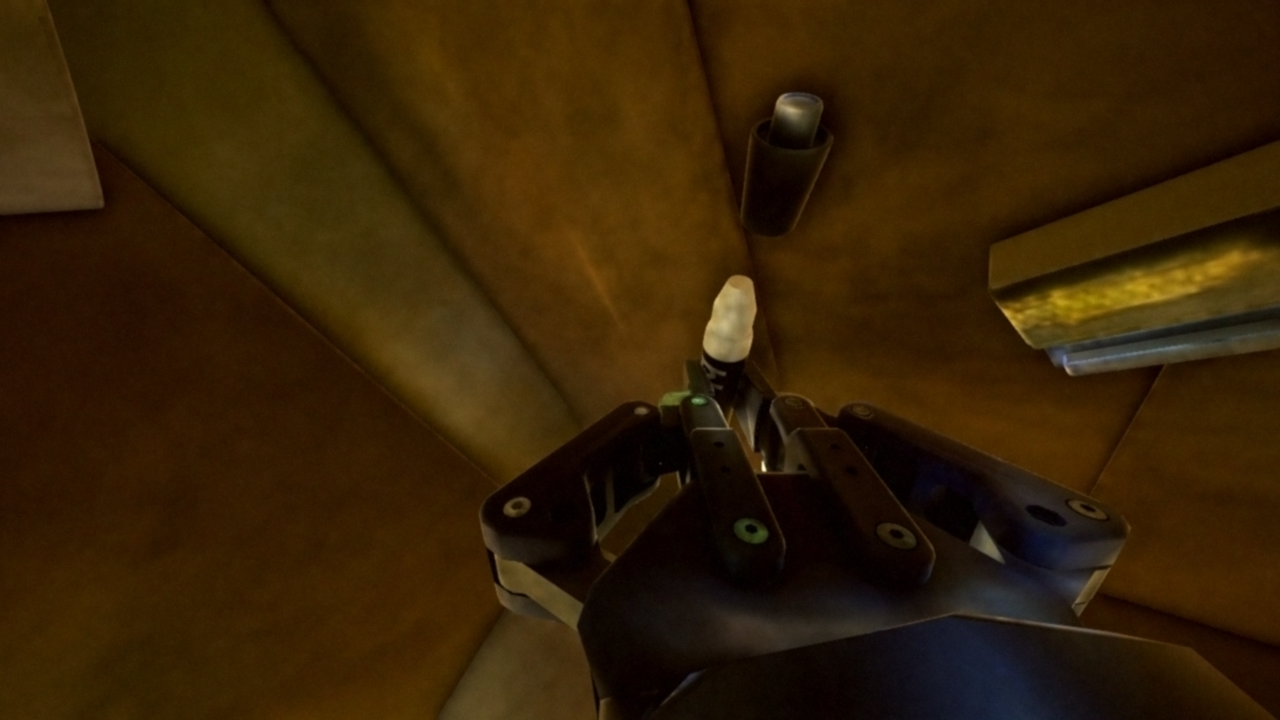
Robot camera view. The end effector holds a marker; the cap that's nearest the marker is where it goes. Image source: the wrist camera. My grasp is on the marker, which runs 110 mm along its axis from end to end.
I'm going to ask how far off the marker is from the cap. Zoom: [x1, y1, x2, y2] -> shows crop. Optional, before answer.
[690, 170, 910, 390]
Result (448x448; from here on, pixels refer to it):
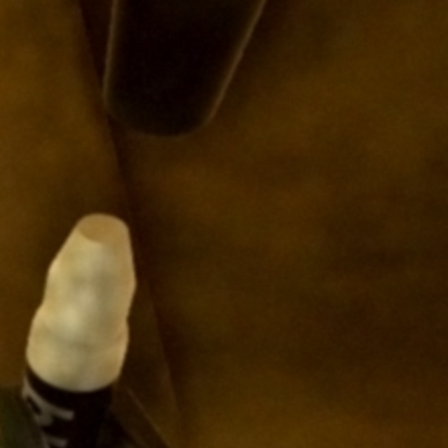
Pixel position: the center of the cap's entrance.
(158, 102)
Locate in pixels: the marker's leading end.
(102, 228)
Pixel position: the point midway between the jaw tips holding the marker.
(55, 426)
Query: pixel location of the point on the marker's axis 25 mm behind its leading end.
(76, 343)
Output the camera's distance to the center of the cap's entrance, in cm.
12.5 cm
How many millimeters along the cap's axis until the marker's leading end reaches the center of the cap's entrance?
21.4 mm
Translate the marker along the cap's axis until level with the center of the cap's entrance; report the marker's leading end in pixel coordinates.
(132, 111)
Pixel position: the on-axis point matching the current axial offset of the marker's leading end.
(125, 220)
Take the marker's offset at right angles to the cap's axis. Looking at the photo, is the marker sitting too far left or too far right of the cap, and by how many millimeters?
Too far left, 3.1 mm
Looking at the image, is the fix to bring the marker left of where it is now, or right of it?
The fix is to bring it right.
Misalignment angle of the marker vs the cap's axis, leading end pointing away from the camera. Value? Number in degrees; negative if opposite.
6
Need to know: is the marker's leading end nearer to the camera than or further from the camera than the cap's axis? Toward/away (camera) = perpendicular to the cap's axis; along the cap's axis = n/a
nearer
